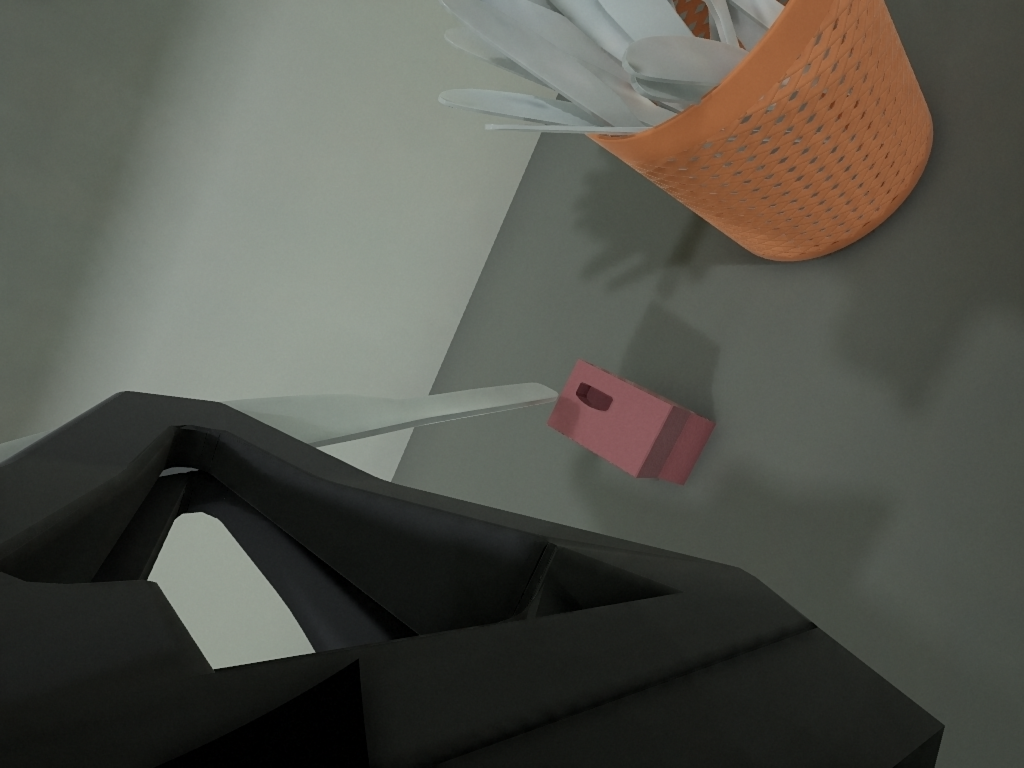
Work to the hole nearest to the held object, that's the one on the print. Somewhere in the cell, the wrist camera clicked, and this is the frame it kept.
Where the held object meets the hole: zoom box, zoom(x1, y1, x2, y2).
zoom(480, 300, 660, 480)
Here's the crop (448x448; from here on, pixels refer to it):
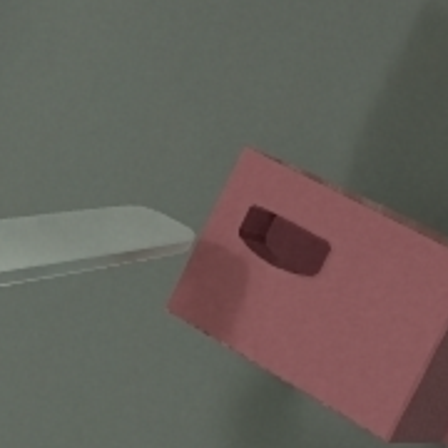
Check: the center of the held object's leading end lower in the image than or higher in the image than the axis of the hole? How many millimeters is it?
2.2 mm lower
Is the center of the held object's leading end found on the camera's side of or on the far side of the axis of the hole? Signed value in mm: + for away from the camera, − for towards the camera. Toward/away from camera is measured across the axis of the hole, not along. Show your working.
Leading end at (169, 225), hole at (281, 243)
Gap along the axis ≈ 29.7 mm
Pushed straight in, it lands at (253, 249)
Its miss has a component of 25.8 px away from the camera
Scale that way ≈ 5.6 px/mm
Offset = 25.8 / 5.6 = 4.6 mm
Answer: 4.6
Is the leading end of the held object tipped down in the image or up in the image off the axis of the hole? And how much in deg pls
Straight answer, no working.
8° up
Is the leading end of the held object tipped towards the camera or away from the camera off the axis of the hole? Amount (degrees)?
10° away
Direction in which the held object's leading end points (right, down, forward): [0.40, -0.04, 0.91]
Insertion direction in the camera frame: [0.52, 0.14, 0.84]
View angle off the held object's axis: 20°
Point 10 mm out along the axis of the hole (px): (256, 236)
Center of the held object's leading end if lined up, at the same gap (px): (200, 219)
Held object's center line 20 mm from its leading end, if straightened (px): (100, 206)
